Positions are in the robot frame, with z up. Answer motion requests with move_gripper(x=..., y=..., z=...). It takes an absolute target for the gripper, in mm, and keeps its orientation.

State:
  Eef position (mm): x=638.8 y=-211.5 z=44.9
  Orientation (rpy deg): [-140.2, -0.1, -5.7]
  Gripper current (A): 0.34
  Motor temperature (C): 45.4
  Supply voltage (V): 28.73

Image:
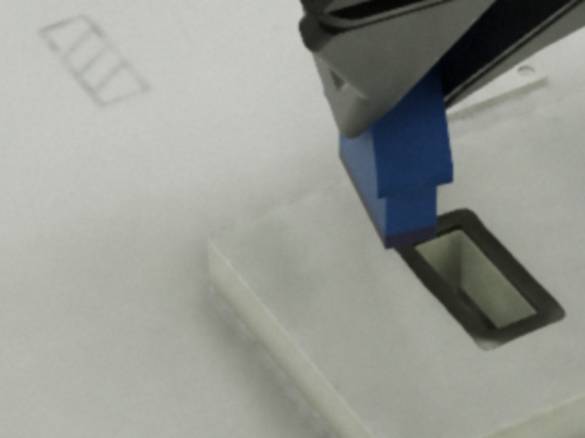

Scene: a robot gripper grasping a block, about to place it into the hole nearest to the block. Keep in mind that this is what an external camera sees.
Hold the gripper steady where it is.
move_gripper(x=638.8, y=-211.5, z=44.9)

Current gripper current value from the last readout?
0.34 A

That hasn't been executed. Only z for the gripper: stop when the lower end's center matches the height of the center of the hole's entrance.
move_gripper(x=638.8, y=-211.5, z=31.6)
